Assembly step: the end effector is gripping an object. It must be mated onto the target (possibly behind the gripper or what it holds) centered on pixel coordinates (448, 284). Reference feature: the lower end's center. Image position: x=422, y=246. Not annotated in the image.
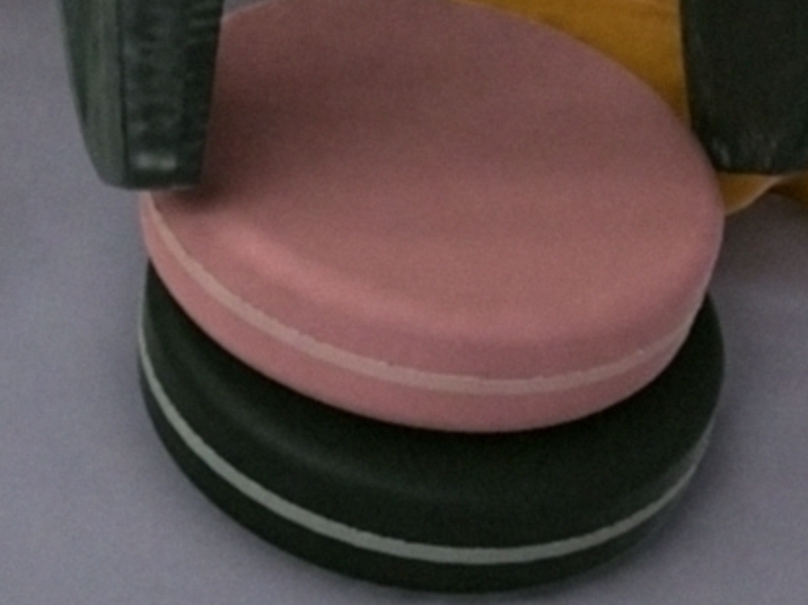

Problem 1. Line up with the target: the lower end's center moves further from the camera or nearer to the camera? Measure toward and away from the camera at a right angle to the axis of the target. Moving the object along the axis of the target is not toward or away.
Nearer

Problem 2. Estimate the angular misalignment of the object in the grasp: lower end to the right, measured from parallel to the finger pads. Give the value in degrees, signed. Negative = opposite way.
-0.7

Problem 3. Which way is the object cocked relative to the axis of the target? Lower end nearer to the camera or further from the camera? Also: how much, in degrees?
Nearer, 0.9 deg

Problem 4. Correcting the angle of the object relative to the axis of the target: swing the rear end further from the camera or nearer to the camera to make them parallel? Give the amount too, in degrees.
Nearer, 0.9 deg

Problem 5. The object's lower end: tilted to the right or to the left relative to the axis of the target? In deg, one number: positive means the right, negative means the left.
-0.9

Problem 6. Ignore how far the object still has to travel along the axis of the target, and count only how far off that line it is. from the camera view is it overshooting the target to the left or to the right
to the left

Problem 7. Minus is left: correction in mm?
2.7 mm
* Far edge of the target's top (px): x=484, y=125
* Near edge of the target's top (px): x=403, y=489
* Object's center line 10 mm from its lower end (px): x=447, y=144
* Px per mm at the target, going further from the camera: 7.8
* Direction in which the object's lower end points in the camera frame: [-0.25, 0.76, 0.60]
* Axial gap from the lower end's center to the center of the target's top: 1.9 mm
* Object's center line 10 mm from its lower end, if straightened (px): x=445, y=145
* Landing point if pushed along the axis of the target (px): x=418, y=264
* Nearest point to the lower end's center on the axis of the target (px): x=453, y=265
